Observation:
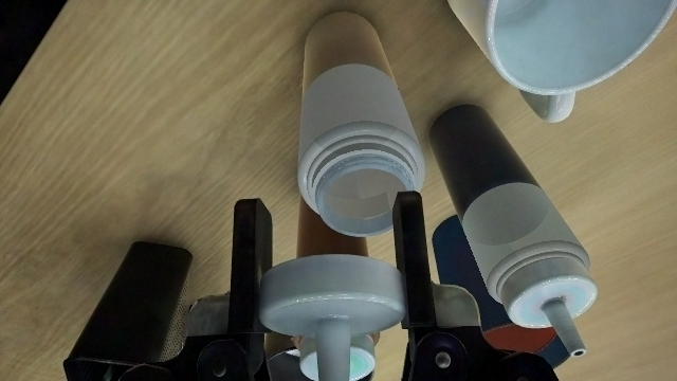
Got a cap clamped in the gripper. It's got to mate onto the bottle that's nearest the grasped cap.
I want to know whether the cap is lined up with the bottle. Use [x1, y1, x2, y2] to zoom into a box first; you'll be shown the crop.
[140, 31, 490, 381]
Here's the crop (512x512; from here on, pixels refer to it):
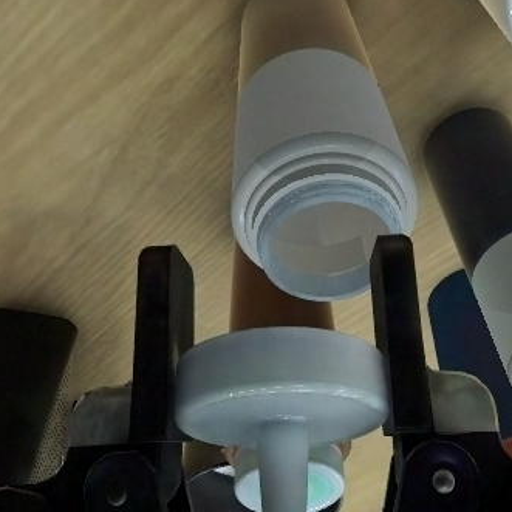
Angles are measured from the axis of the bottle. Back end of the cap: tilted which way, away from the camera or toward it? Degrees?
Away from the camera, 17°
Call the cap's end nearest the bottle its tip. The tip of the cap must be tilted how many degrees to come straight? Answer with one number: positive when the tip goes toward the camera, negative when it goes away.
-17°
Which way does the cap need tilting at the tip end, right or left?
Left
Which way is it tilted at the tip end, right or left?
right
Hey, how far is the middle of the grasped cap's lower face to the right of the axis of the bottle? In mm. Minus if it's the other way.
-13.0
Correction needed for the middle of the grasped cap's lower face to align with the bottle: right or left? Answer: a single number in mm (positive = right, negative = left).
13.0
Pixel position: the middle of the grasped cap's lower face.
(281, 368)
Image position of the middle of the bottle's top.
(330, 252)
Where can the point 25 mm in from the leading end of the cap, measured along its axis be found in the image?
(284, 509)
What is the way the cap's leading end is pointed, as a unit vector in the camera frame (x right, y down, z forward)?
[-0.03, -0.83, 0.56]
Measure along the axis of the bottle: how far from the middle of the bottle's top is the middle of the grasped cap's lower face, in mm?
33.5 mm
